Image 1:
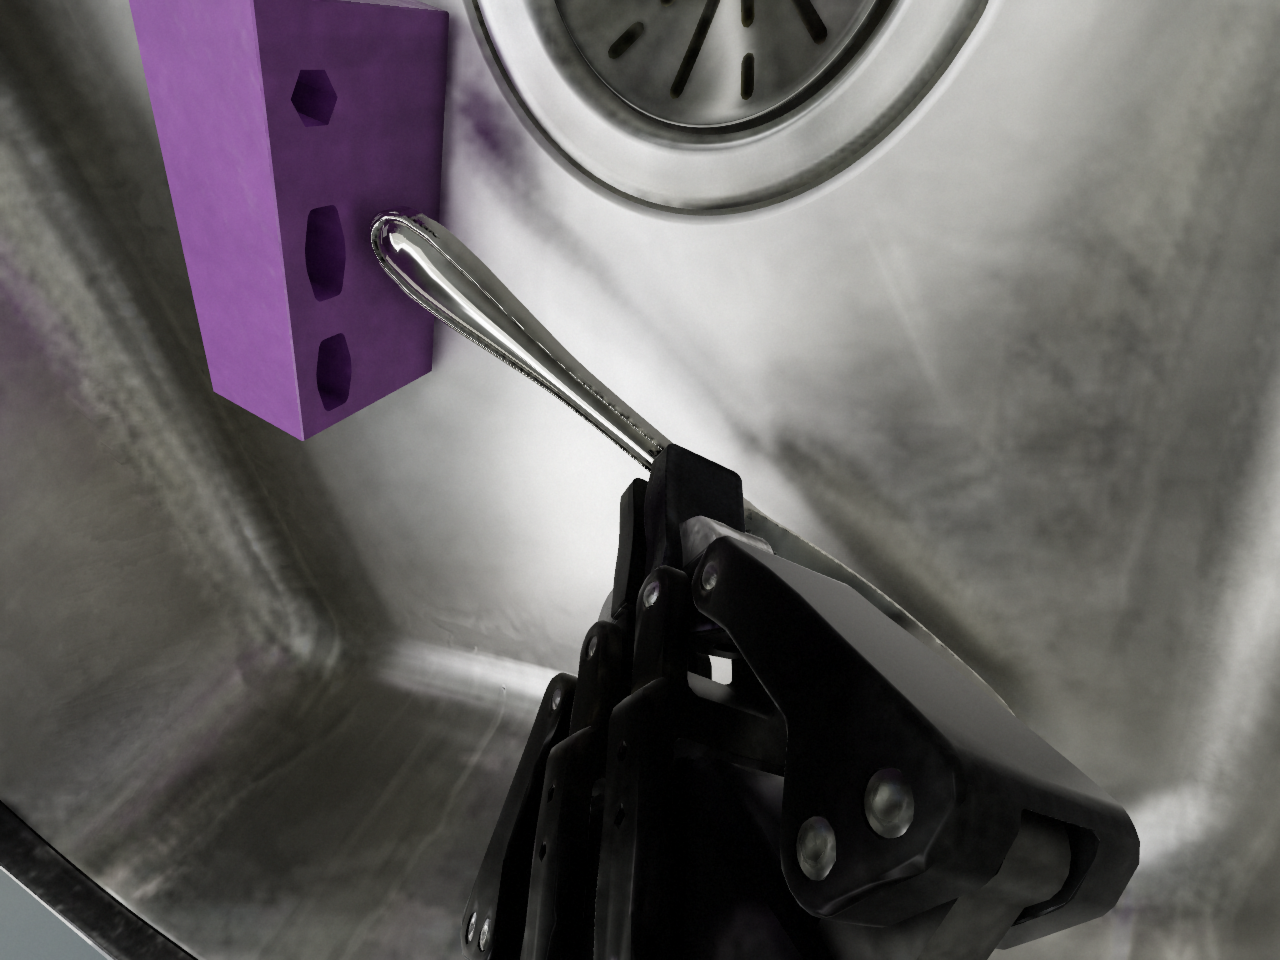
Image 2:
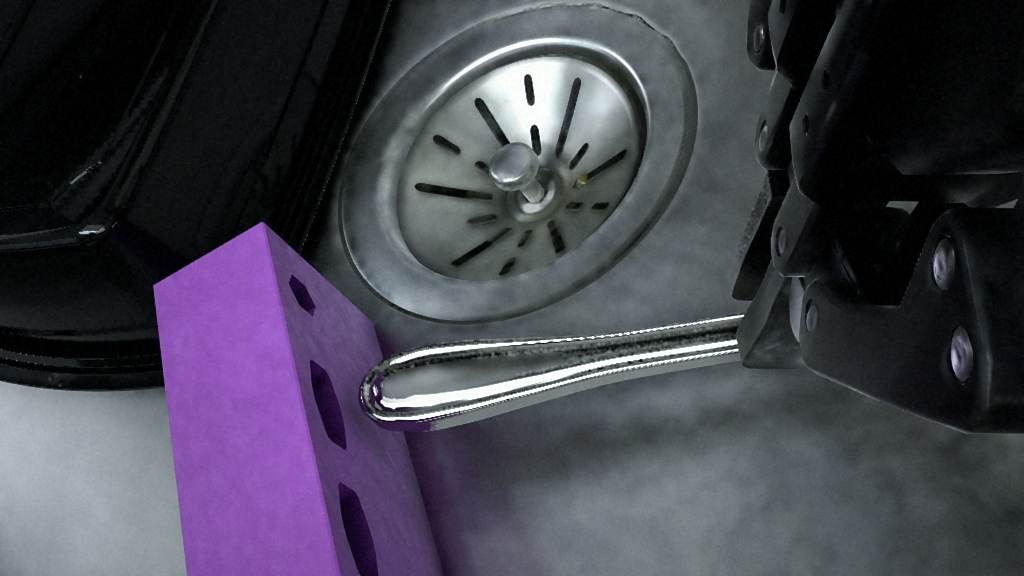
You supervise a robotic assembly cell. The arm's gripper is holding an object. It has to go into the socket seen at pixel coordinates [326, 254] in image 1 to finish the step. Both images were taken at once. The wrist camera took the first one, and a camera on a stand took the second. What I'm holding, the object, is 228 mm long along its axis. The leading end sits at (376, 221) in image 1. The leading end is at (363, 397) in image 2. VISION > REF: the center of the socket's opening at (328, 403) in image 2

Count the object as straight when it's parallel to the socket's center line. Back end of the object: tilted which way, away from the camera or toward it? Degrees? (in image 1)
Away from the camera, 13°

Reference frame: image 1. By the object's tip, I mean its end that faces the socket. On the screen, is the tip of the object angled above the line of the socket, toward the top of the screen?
Yes

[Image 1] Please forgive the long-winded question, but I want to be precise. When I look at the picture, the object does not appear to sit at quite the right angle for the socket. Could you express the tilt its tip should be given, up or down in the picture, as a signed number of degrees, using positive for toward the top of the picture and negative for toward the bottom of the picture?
-14°

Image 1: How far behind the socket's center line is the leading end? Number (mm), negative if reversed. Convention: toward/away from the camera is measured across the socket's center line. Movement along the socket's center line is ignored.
+7.9

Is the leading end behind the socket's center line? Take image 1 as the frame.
yes
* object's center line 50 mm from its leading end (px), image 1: (534, 352)
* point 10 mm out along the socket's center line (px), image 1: (359, 270)
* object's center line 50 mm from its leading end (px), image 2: (562, 365)
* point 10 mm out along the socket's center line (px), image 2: (365, 383)
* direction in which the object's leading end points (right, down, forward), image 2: [-0.94, 0.18, 0.29]
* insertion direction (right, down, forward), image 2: [-0.87, 0.48, 0.15]
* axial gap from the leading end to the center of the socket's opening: 3.0 mm
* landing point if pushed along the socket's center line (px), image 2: (352, 403)
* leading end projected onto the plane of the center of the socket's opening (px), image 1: (366, 217)
